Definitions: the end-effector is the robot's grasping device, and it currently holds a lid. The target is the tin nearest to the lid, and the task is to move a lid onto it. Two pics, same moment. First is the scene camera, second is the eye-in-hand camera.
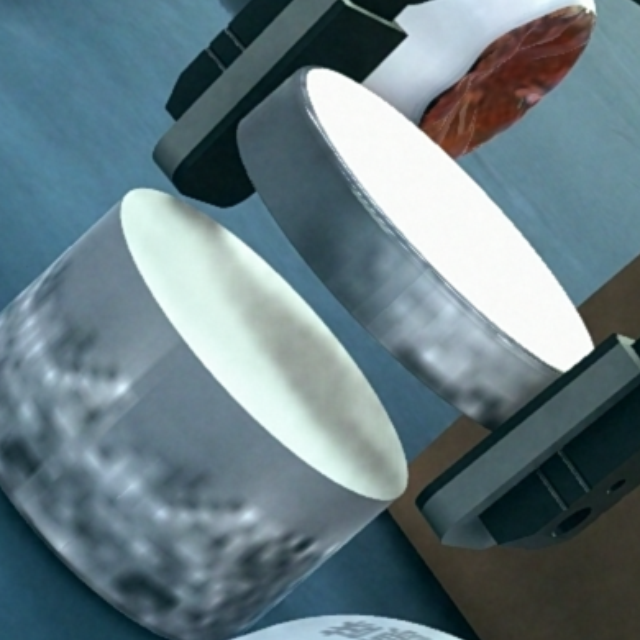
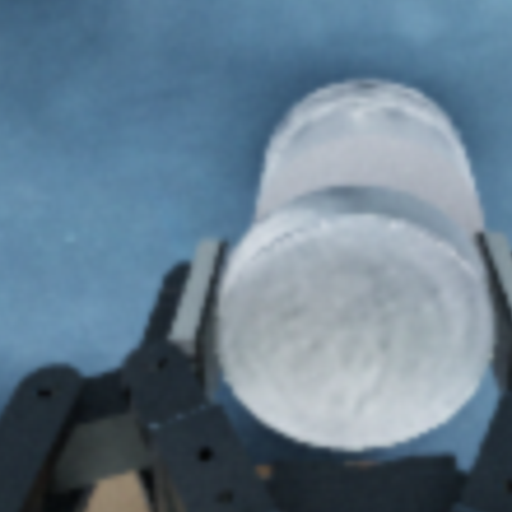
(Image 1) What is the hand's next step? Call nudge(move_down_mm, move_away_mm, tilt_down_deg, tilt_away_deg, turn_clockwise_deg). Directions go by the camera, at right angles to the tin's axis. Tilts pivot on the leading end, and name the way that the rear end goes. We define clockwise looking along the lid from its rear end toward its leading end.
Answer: nudge(-5.1, -2.1, 1, 0, 0)
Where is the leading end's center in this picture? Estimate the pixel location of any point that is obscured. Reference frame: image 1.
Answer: [390, 277]
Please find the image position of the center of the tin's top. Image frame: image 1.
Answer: [266, 341]
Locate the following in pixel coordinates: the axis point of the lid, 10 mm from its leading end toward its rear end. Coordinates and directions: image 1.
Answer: [441, 230]
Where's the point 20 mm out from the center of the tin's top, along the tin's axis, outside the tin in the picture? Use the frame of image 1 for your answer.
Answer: [367, 250]
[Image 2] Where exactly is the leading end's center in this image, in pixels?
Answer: [354, 303]
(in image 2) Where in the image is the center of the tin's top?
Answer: [369, 240]
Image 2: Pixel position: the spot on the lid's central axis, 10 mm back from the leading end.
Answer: [356, 332]
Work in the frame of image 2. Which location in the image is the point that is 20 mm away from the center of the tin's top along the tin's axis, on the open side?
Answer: [371, 290]
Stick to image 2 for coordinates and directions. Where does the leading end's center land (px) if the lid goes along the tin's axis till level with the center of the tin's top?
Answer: [353, 254]
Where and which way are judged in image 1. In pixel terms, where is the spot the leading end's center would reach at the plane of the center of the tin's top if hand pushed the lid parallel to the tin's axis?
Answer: [293, 364]
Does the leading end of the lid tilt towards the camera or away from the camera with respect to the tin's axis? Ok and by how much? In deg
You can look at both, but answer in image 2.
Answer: 0°
